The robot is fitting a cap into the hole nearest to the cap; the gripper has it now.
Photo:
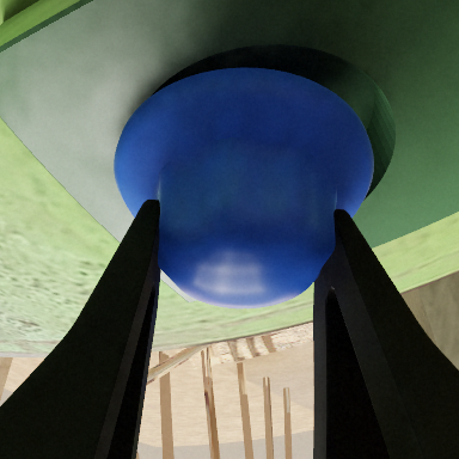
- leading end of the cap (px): (243, 175)
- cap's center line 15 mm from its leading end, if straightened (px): (247, 229)
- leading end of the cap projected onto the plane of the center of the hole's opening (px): (243, 167)

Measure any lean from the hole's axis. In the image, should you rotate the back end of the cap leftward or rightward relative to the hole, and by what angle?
Rightward, 2°

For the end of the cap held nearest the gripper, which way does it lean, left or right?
left

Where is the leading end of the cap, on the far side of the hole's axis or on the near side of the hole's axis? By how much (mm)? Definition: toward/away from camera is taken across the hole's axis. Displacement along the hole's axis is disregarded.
0.7 mm to the far side
